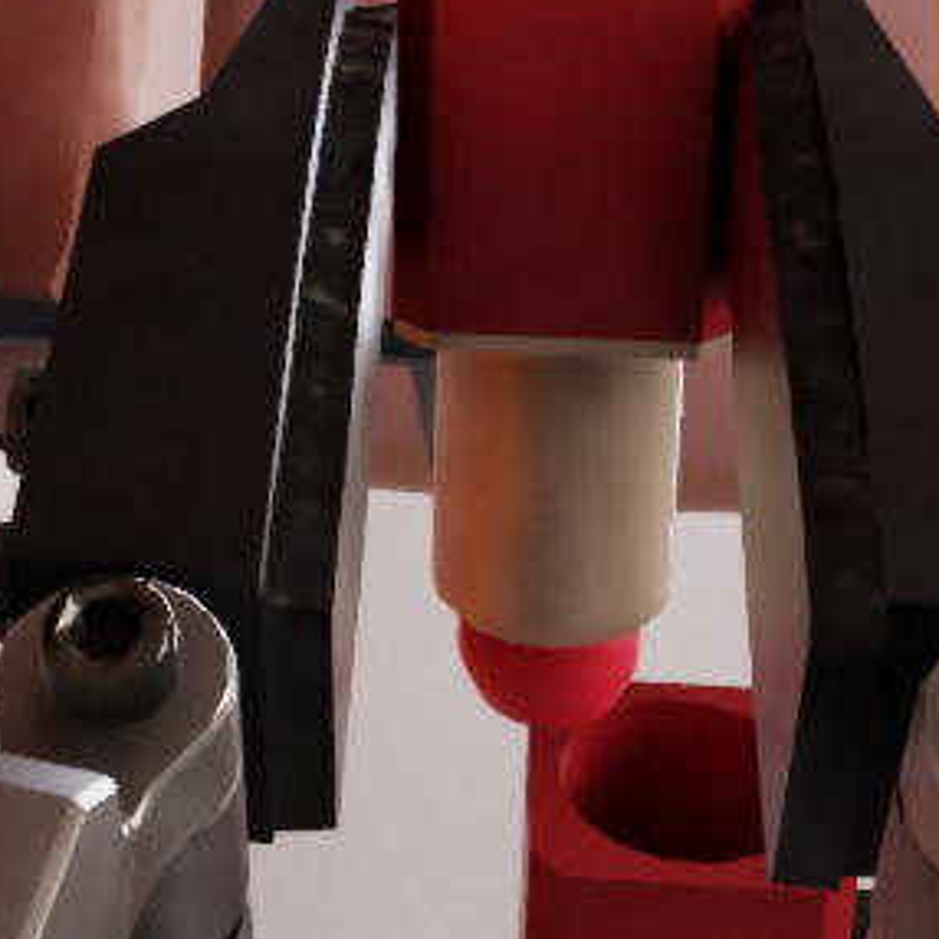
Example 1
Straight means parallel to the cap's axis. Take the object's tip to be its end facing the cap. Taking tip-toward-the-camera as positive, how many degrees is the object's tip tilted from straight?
5 degrees
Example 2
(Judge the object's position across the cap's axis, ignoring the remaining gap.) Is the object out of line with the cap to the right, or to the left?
left
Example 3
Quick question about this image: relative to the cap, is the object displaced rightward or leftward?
It's displaced leftward.
